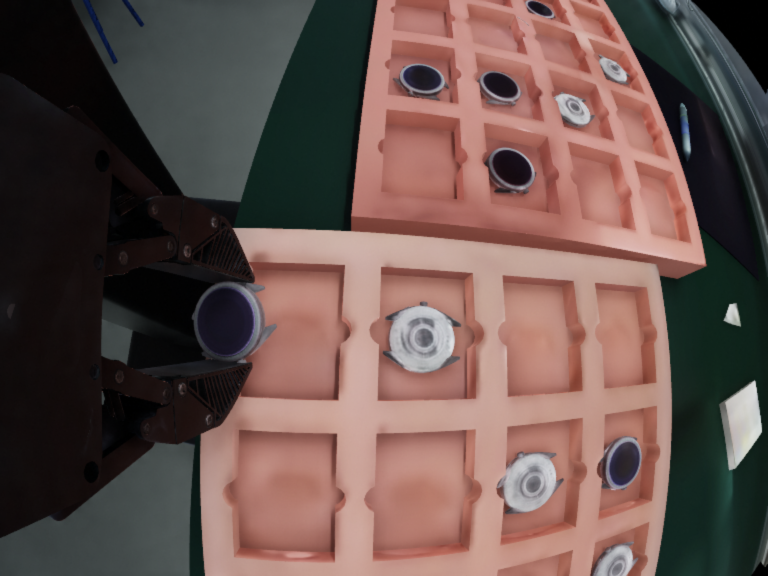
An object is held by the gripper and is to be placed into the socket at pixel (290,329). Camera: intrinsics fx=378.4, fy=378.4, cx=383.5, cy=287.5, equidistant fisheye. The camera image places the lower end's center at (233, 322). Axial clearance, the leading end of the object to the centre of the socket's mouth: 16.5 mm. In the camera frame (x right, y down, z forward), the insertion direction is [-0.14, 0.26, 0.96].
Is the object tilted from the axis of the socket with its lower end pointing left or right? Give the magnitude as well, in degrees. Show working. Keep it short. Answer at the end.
Lower end at (233, 322)
10 mm back along its center line: (224, 321)
If it were straight, that would be at (229, 318)
The difference has a component of 4.5 px left
At about 1.83 px/mm, that's 4.5 / 1.83 = 2.5 mm
Its tail end leans asin(2.5 / 10) = 14° that way, so its lower end points right
So: 14° right
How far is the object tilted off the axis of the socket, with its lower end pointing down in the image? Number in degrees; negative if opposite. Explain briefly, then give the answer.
Lower end at (233, 322)
10 mm back along its center line: (224, 321)
If it were straight, that would be at (229, 318)
The difference has a component of 3.0 px down in the image
At about 1.93 px/mm, that's 3.0 / 1.93 = 1.6 mm
Its tail end leans asin(1.6 / 10) = 9° that way, so its lower end points up in the image
So: -9
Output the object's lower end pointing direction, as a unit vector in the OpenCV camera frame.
[0.11, 0.11, 0.99]
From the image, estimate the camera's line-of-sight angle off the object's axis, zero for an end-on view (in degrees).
29
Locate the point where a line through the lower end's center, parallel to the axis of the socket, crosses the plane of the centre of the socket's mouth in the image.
(240, 326)
